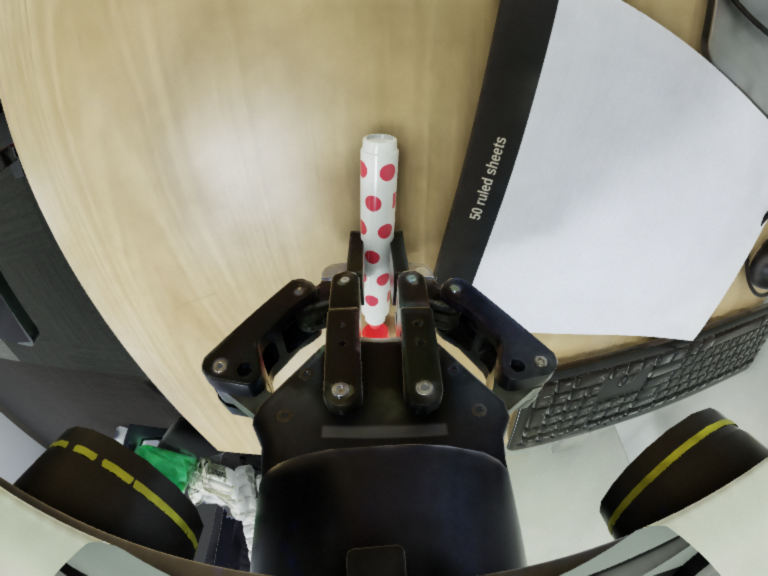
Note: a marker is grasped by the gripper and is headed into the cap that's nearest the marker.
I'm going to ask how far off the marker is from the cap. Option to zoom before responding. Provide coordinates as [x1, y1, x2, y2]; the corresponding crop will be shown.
[330, 260, 430, 360]
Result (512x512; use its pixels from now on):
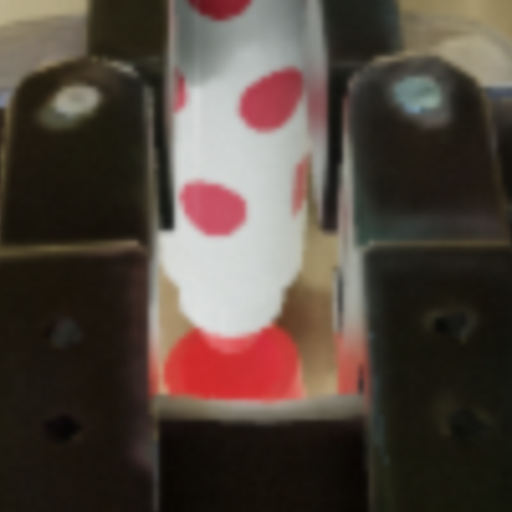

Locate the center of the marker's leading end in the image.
(229, 339)

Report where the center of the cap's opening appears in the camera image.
(230, 367)

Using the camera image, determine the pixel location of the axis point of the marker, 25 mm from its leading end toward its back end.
(233, 195)

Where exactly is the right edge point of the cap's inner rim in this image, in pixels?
(282, 356)

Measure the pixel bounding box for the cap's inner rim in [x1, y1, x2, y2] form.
[179, 328, 282, 407]

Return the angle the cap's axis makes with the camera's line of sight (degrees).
42

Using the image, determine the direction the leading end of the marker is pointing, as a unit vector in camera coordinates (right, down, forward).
[-0.03, 0.75, 0.67]

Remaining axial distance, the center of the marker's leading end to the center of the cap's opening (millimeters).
3.3 mm

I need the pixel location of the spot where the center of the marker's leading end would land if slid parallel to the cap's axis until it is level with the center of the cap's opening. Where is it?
(233, 356)

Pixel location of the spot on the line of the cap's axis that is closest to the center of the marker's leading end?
(226, 349)

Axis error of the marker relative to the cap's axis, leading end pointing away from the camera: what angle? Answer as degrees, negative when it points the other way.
2

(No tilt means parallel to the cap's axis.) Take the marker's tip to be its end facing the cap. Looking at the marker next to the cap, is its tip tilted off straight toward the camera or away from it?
Its tip is tilted off away from the camera.

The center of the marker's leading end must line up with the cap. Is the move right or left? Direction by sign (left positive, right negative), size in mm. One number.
0.6

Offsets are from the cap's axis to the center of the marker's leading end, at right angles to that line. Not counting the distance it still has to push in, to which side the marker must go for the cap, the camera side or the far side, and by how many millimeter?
To the camera side, 1.7 mm.

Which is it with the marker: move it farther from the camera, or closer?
Move it closer to the camera, 1.7 mm.

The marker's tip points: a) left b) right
a

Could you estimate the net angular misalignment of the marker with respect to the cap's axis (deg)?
9
